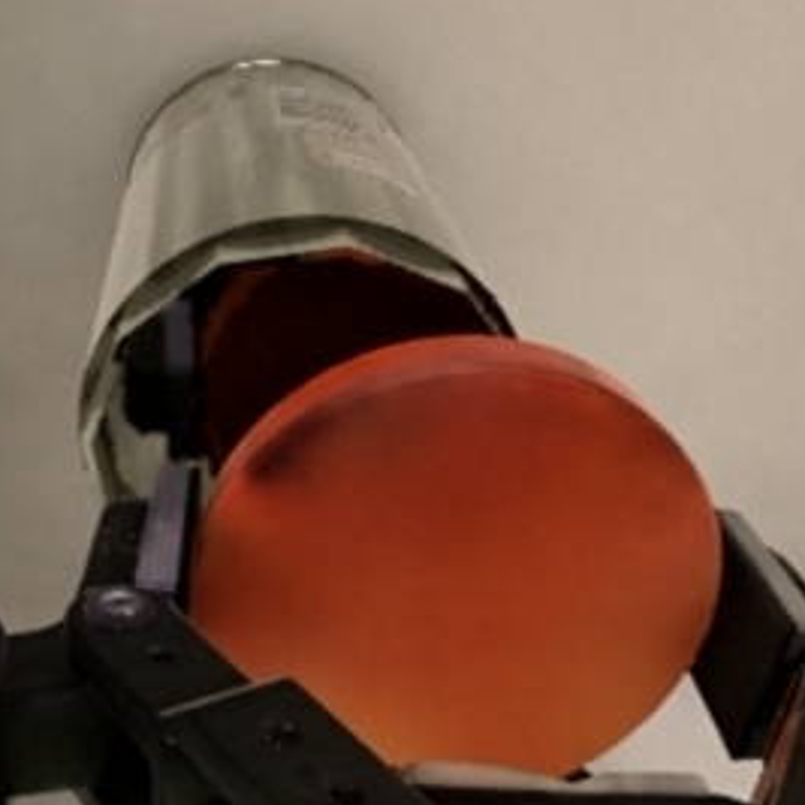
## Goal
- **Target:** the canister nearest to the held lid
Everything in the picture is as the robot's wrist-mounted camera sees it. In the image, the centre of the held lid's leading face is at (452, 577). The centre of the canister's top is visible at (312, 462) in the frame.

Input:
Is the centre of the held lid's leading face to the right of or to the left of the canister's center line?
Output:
right
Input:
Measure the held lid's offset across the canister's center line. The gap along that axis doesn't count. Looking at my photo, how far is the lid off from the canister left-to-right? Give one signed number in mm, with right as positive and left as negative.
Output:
+17 mm
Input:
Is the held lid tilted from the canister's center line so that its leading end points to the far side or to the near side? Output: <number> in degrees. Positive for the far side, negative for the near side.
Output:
3.6
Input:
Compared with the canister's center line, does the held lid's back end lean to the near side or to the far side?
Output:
near side
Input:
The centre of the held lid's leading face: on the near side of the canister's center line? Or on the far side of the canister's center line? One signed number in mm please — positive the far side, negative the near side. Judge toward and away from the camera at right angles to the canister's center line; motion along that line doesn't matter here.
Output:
14
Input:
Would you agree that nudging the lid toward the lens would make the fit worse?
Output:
No
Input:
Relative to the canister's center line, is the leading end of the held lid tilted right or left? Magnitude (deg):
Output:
1.6 degrees right
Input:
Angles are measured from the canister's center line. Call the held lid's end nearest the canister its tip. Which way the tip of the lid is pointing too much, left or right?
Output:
It points too much to the right.
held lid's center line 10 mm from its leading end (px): (462, 618)
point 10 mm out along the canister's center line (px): (317, 499)
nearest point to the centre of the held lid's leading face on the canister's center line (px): (321, 524)
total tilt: 3.9 degrees
